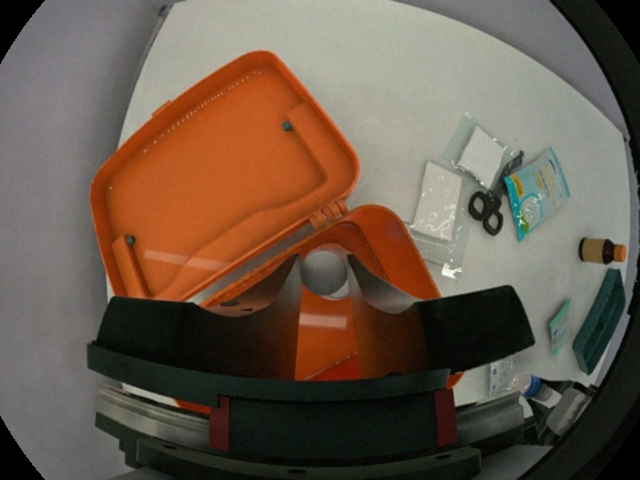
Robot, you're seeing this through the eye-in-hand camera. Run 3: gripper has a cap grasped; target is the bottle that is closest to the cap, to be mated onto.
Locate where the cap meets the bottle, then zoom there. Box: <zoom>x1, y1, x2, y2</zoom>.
<zoom>260, 210, 380, 330</zoom>
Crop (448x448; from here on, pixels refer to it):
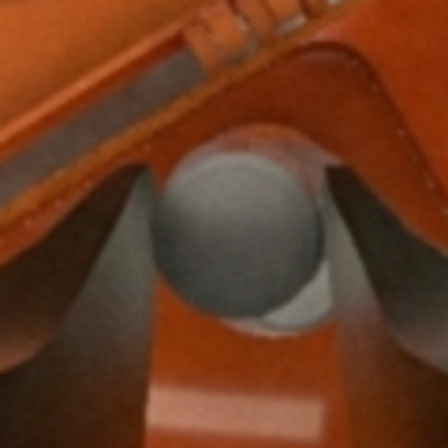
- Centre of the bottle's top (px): (291, 275)
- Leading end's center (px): (239, 216)
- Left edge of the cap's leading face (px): (160, 215)
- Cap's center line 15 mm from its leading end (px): (236, 232)
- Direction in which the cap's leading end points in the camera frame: [0.05, -0.06, 1.00]
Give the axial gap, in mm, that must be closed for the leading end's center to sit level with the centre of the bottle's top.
Can't tell exactly when looking along the axis: about 0 to 11 mm. A side view would help.
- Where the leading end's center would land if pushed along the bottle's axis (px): (238, 210)
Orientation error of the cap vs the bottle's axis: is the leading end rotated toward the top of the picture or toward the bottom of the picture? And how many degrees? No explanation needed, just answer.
1° up
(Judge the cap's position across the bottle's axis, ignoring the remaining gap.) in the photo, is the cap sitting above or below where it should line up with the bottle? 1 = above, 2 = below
1
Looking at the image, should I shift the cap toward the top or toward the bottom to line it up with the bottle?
Shift it toward the bottom of the image.
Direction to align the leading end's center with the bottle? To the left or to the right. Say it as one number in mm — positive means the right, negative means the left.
9.9
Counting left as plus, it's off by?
9.9 mm
